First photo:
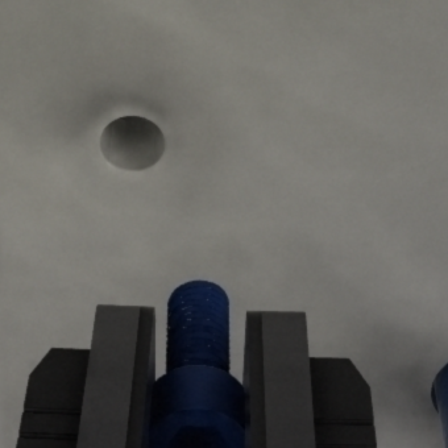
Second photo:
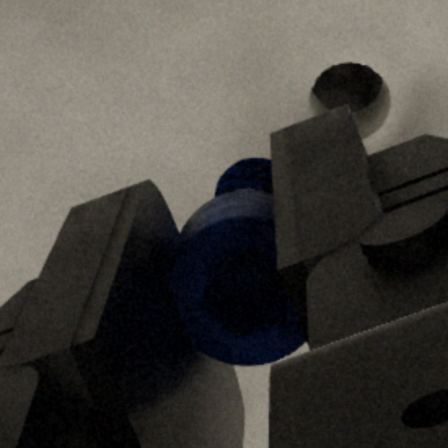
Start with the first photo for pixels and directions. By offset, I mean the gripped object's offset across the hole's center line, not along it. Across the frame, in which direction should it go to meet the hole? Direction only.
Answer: left
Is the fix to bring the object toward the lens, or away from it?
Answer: Toward the lens, 2.2 mm.
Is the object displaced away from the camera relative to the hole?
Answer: Yes
